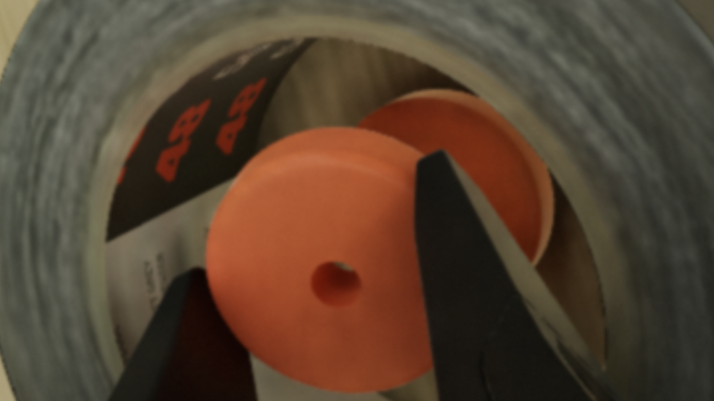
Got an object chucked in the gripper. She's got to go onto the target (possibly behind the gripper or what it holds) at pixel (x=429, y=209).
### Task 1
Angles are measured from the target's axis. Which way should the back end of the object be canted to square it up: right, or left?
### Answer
It should be canted left.
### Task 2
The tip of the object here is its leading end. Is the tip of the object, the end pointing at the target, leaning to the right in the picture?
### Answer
No
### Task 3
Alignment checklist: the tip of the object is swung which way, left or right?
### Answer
left
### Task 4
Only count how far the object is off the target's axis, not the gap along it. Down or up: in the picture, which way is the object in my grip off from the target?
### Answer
up
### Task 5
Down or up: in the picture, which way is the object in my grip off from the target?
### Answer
up
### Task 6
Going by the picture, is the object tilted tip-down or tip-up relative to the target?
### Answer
tip-up
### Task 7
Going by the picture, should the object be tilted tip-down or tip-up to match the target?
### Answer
tip-down
